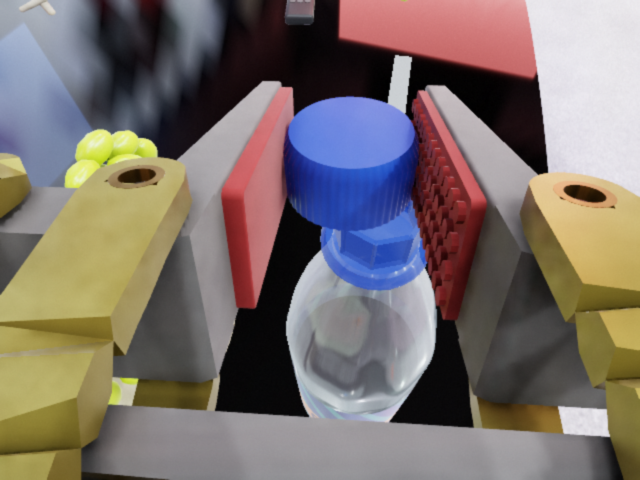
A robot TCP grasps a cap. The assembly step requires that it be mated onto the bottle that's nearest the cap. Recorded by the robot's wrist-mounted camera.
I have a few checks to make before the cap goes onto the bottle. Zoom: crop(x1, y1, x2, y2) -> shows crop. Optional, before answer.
crop(170, 80, 420, 330)
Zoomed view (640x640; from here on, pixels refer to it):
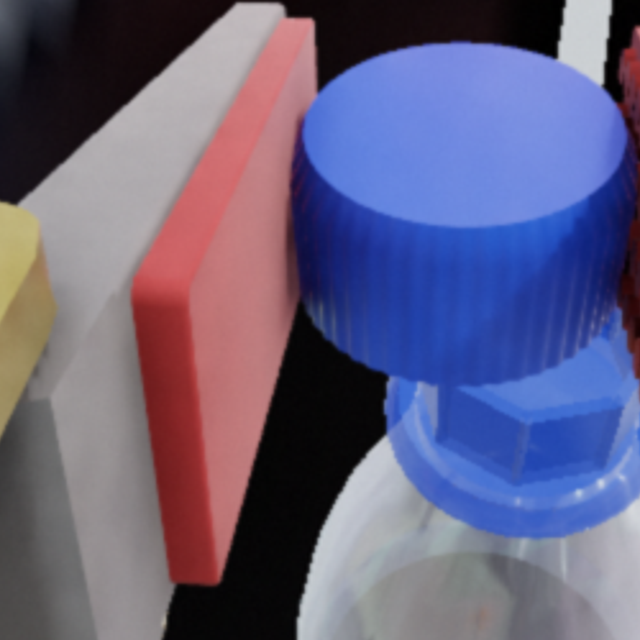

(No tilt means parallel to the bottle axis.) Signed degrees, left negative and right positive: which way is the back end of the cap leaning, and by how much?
-2°

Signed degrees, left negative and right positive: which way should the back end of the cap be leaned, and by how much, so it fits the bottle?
+2°

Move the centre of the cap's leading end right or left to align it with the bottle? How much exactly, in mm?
9 mm right

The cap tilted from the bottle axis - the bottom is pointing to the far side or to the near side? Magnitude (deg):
10° to the near side

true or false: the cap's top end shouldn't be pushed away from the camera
true
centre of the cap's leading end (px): [457, 271]
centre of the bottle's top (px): [541, 319]
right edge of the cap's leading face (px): [619, 284]
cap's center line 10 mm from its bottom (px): [461, 184]
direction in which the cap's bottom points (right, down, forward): [0.02, 0.67, 0.74]
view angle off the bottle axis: 38°
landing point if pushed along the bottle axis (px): [454, 314]
